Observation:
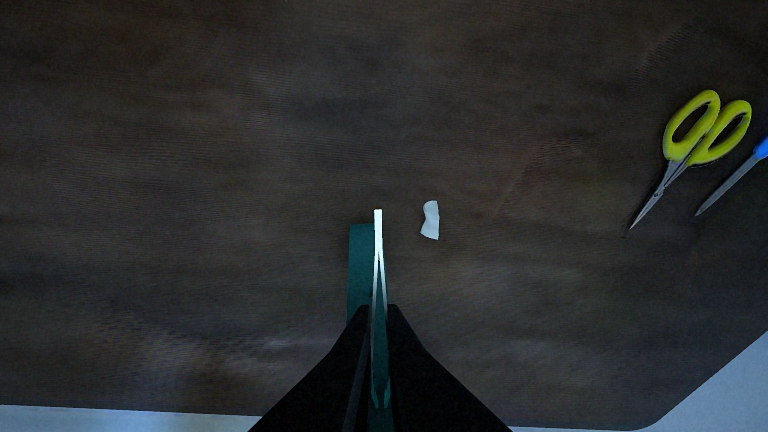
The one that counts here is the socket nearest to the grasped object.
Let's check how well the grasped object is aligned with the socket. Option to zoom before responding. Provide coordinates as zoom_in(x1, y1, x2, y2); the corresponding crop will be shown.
zoom_in(330, 302, 460, 432)
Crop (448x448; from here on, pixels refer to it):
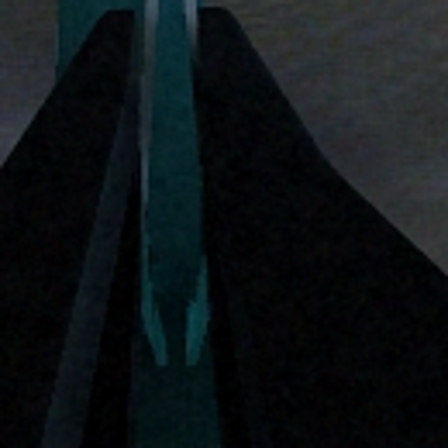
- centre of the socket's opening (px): [148, 299]
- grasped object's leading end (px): [176, 354]
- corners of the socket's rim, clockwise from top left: [107, 267], [188, 263], [193, 332], [107, 337]
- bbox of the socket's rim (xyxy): [107, 263, 193, 337]
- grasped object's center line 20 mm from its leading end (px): [174, 225]
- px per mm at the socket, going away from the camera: 8.1
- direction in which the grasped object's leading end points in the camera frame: [0.01, 0.91, 0.42]
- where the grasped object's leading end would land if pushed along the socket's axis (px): [176, 388]
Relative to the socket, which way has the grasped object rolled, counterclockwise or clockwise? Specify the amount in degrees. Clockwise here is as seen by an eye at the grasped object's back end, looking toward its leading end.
clockwise, 2°
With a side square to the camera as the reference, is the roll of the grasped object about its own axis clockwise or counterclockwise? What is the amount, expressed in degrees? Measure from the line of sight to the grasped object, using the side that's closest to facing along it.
counterclockwise, 1°
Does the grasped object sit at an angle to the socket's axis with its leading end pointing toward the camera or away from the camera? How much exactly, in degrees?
toward, 8°
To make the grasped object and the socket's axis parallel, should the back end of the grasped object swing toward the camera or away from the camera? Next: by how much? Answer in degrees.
toward, 8°
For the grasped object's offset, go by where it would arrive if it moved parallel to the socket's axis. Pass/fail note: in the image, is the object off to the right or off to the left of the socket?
Off to the right
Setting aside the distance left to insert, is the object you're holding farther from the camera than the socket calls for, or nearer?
Nearer
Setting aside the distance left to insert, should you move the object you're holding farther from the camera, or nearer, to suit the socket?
Farther
